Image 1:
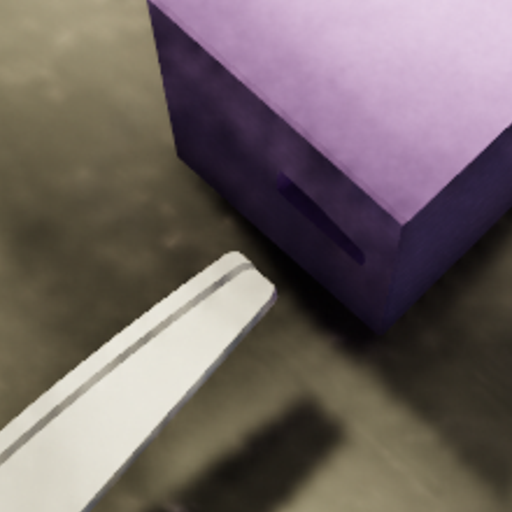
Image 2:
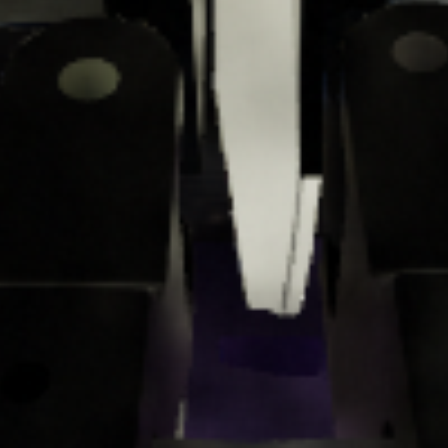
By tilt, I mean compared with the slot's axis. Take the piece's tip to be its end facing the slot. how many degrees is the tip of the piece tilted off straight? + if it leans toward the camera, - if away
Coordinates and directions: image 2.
+3.8°
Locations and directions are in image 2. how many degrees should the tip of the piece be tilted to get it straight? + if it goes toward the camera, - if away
-3.8°
